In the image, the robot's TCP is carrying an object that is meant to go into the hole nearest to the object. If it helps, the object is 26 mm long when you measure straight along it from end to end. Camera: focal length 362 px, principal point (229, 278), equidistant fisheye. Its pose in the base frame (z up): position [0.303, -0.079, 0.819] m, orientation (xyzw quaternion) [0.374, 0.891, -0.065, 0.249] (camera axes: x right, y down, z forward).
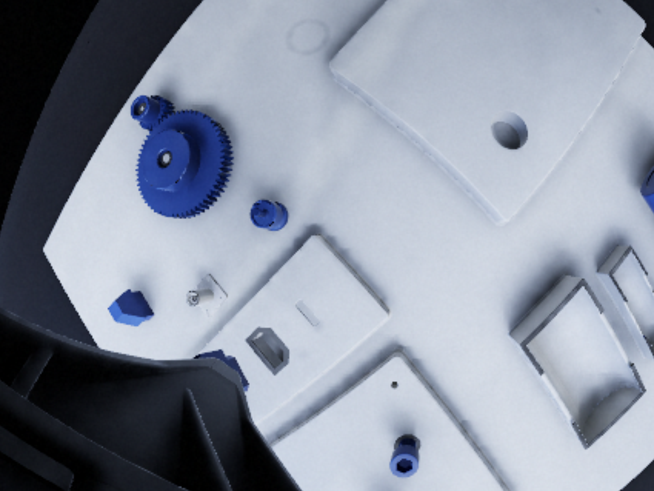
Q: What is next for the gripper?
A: Tilt the object's rear end 8° down in the image, pivoting on its leading end. Shift the object 2.3 mm up in the image. Then slide it straight in.
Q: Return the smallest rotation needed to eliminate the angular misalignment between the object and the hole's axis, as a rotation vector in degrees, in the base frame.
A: [-4, 6, 0]
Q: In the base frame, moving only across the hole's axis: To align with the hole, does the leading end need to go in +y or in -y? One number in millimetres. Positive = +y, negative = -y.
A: -1.8
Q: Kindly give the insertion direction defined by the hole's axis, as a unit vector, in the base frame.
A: [0.00, 0.00, -1.00]
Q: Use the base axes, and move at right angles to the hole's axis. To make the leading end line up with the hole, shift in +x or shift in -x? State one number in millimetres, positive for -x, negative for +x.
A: 1.5
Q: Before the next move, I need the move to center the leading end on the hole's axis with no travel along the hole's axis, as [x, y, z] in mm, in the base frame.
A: [-1.5, -1.8, 0.0]
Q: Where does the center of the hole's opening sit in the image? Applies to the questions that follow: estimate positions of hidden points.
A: (269, 348)
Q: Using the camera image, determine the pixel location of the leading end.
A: (234, 375)
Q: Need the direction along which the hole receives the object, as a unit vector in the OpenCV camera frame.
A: [0.49, -0.07, 0.87]
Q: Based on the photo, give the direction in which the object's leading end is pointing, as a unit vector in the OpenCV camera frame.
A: [0.47, 0.06, 0.88]
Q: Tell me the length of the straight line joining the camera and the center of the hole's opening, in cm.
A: 17.9 cm
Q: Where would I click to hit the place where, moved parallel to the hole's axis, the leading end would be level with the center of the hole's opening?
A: (269, 353)
